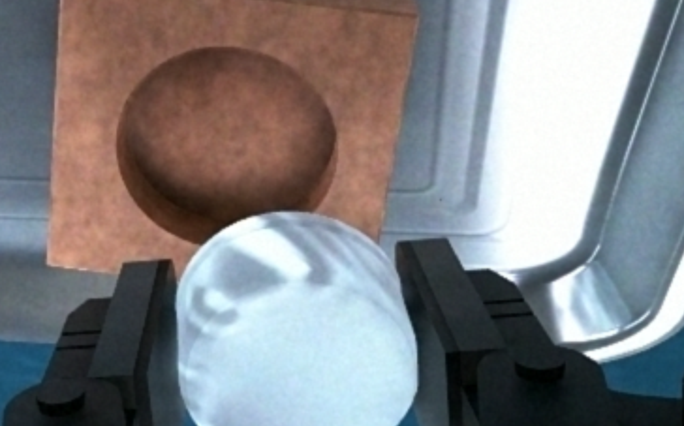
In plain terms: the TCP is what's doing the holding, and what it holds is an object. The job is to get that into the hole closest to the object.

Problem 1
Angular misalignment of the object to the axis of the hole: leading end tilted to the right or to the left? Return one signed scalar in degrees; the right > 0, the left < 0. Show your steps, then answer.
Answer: Leading end at (288, 307)
10 mm back along its center line: (292, 350)
If it were straight, that would be at (287, 348)
The difference has a component of 5.4 px to the right
At about 7.53 px/mm, that's 5.4 / 7.53 = 0.7 mm
Its rear end leans asin(0.7 / 10) = 4° that way, so its leading end points to the left
=> -4
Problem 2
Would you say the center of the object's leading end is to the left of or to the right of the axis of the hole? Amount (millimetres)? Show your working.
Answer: Leading end at (288, 307), hole at (225, 151)
Gap along the axis ≈ 29.9 mm
Pushed straight in, it lands at (292, 210)
Its miss has a component of 71.9 px to the right
Scale that way ≈ 6.04 px/mm
Offset = 71.9 / 6.04 = 11.9 mm
=> right, 11.9 mm
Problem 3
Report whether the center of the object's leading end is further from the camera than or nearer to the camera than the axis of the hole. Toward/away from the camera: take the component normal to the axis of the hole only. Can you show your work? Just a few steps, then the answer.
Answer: Leading end at (288, 307), hole at (225, 151)
Gap along the axis ≈ 29.9 mm
Pushed straight in, it lands at (292, 210)
Its miss has a component of 52.3 px further from the camera
Scale that way ≈ 5.43 px/mm
Offset = 52.3 / 5.43 = 9.6 mm
=> further
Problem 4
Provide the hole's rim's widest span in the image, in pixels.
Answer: 223 px
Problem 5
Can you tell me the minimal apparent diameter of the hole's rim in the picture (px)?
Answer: 201 px
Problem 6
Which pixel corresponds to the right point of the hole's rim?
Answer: (337, 162)
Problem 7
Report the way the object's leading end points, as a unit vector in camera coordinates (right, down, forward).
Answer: [0.02, -0.38, 0.92]
